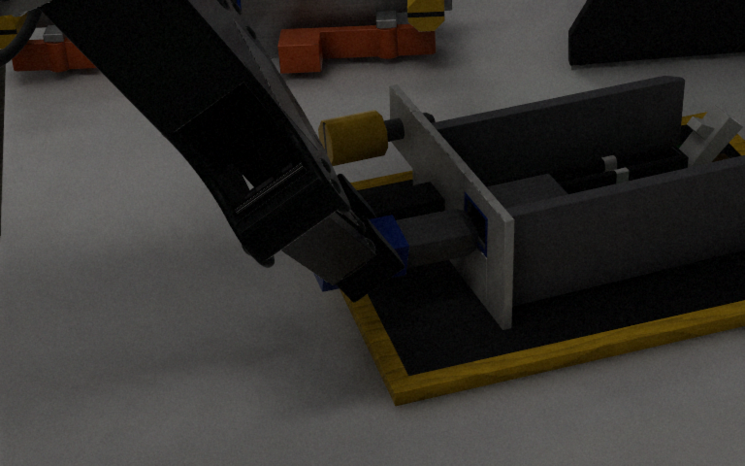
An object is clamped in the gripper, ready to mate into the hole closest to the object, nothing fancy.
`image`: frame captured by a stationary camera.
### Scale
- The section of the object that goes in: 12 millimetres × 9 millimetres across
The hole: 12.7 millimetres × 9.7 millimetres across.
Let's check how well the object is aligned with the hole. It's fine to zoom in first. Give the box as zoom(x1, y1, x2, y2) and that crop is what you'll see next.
zoom(370, 160, 500, 290)
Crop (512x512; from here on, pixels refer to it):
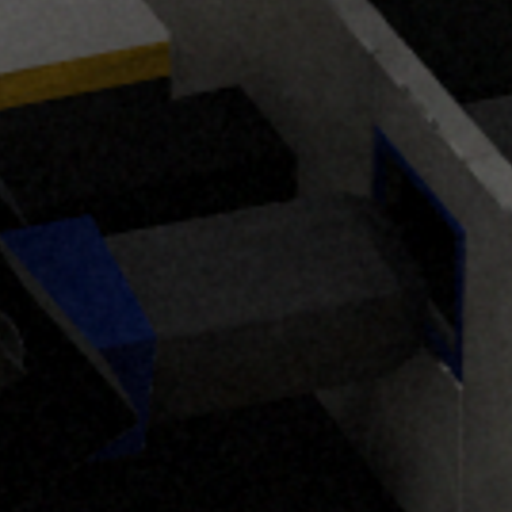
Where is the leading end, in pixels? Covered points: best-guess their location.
[401, 276]
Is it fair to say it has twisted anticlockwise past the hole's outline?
No
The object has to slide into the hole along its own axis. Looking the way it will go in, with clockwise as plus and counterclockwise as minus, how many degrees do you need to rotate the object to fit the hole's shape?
-11.9°
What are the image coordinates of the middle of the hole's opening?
[416, 253]
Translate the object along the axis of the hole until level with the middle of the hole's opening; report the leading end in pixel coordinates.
[415, 272]
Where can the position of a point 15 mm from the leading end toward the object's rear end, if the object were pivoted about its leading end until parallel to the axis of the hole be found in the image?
[216, 317]
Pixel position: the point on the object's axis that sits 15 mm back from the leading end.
[217, 312]
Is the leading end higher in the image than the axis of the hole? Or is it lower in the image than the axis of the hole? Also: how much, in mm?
1.4 mm lower
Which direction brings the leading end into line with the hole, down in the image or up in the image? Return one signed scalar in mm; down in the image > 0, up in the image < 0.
-1.4
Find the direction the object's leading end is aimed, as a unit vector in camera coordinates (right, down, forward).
[0.93, -0.18, 0.31]
